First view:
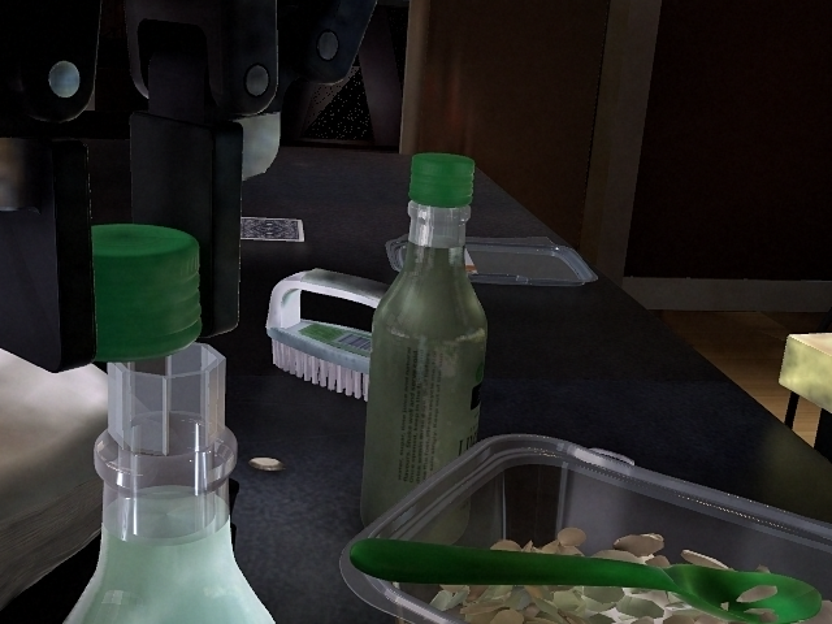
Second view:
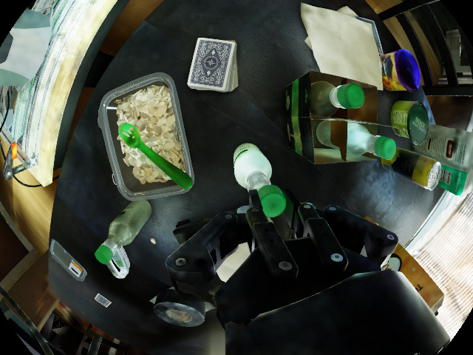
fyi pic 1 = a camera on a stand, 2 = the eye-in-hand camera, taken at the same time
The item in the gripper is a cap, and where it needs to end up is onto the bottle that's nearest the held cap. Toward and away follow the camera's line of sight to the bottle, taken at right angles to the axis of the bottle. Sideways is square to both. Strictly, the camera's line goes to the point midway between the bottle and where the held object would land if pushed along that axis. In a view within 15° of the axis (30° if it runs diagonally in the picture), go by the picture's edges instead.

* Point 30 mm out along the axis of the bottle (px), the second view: (267, 207)
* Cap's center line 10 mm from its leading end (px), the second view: (270, 201)

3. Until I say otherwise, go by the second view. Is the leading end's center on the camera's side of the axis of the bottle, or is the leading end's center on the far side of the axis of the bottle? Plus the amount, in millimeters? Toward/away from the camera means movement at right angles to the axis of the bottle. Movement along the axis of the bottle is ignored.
5 mm to the far side
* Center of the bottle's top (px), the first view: (166, 357)
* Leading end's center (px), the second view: (268, 196)

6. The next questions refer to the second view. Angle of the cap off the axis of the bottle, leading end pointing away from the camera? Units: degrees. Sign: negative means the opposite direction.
-1
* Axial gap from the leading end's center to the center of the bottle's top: 4 mm
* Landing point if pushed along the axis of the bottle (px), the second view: (267, 194)
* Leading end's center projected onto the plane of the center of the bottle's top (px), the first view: (126, 362)
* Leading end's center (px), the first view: (126, 340)

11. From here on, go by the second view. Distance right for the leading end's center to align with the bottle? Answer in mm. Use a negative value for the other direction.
-5
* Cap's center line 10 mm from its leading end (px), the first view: (124, 284)
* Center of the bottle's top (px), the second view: (261, 192)

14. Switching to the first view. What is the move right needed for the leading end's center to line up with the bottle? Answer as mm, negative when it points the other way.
+7

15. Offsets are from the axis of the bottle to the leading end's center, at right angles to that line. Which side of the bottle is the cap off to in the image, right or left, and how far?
Left, 7 mm
